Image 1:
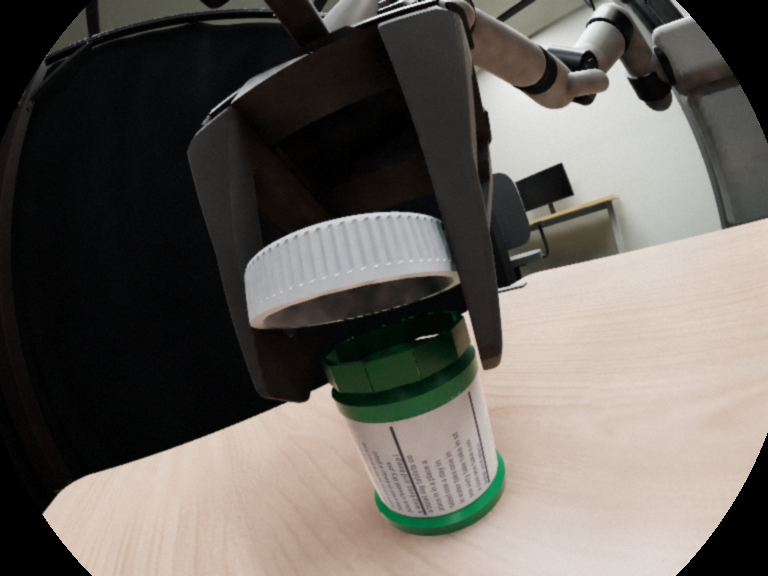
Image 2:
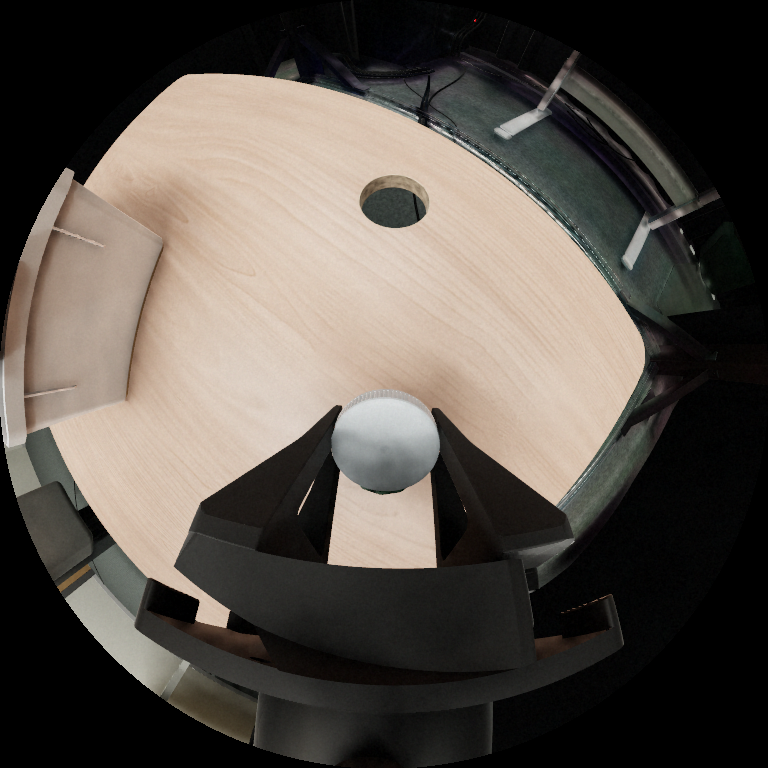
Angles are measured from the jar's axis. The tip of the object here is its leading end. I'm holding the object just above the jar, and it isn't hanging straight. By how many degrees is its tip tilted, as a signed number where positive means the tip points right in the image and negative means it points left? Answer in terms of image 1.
-4.9°
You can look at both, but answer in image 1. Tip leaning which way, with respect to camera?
Toward the camera.
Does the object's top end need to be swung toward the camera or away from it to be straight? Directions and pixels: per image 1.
The top end needs to be swung toward the camera.
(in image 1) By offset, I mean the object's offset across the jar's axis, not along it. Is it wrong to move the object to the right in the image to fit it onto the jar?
No
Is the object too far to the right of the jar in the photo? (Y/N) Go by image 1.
N
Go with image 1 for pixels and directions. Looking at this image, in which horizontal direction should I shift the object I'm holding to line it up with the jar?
To the right.
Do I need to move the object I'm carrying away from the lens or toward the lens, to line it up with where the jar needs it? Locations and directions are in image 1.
I need to move it away from the lens.
